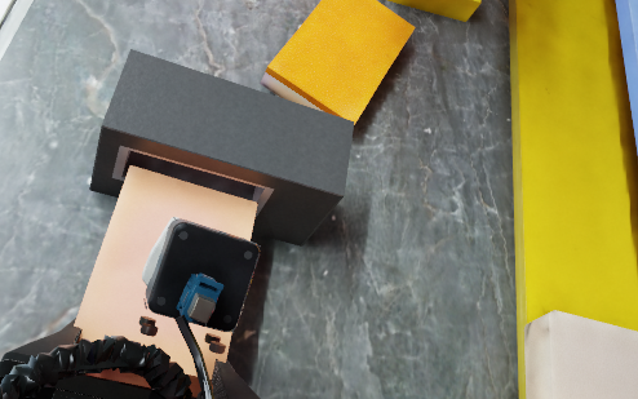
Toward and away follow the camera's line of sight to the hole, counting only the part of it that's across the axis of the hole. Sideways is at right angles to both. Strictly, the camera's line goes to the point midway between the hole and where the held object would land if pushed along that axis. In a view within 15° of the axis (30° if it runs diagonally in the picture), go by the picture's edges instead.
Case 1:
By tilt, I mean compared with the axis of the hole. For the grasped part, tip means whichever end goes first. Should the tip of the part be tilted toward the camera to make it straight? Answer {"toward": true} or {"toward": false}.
{"toward": true}
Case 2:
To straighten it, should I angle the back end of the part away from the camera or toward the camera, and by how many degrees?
Away from the camera, 4 degrees
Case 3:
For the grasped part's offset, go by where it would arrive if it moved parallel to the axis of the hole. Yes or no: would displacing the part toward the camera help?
Yes
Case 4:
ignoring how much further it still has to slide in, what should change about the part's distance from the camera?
make it closer
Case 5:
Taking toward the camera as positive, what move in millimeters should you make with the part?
10.0 mm
